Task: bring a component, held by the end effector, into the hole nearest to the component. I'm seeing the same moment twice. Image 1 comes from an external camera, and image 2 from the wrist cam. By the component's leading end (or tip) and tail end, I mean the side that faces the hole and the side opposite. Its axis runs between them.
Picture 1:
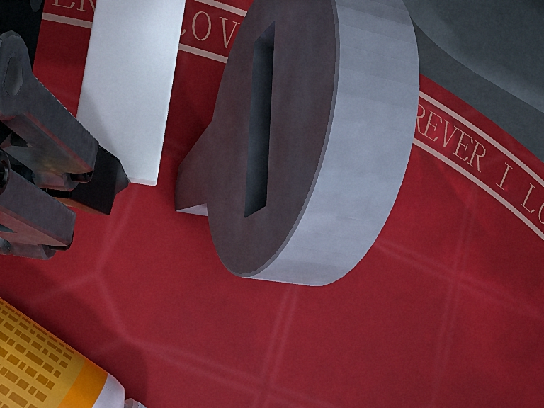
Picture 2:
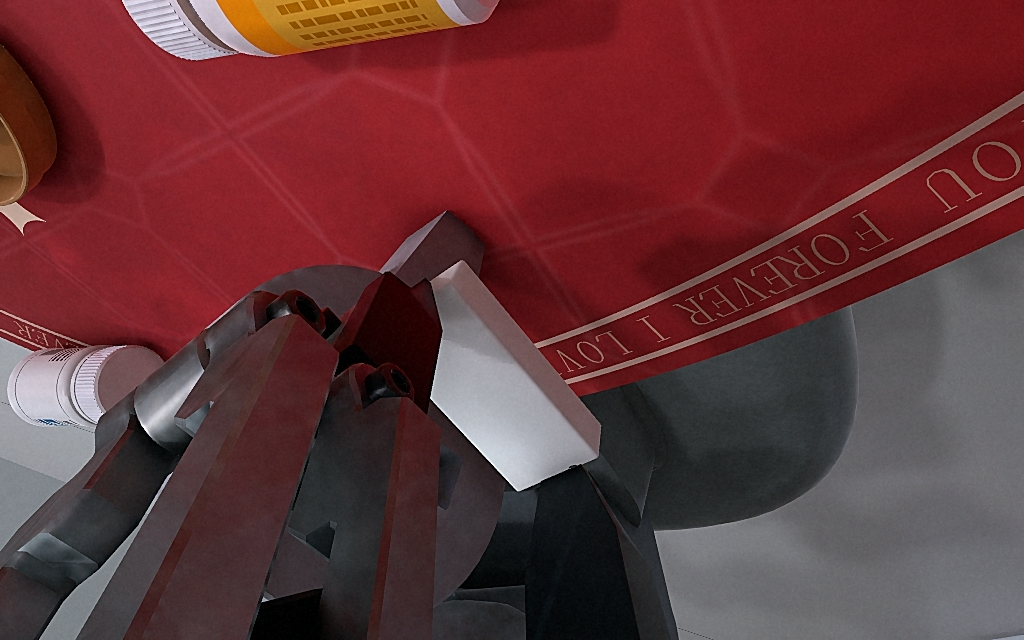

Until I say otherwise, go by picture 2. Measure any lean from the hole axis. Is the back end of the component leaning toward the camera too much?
No

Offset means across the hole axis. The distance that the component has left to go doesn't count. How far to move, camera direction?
4.2 mm toward the camera.

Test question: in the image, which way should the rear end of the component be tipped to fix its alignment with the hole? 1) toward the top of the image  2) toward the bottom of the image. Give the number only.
2

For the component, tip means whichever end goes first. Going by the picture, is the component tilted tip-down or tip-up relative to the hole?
tip-down

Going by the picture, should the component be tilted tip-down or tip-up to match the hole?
tip-up

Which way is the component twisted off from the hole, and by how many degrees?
Clockwise, 10.6°

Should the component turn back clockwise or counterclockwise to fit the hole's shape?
counterclockwise
